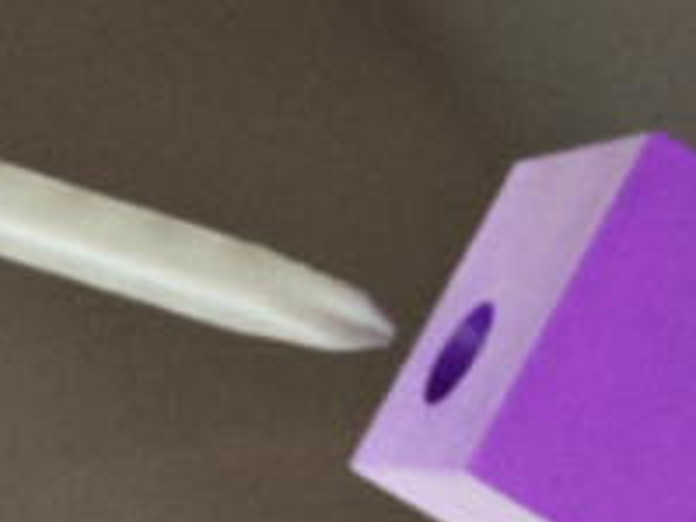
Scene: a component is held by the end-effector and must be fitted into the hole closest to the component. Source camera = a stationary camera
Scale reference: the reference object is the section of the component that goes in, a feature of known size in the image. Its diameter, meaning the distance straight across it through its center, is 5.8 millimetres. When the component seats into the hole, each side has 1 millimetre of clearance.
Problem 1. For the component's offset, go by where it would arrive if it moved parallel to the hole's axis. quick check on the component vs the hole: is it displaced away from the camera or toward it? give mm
away from the camera, 8.5 mm
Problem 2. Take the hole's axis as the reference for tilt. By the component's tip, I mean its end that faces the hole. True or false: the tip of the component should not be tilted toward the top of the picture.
True
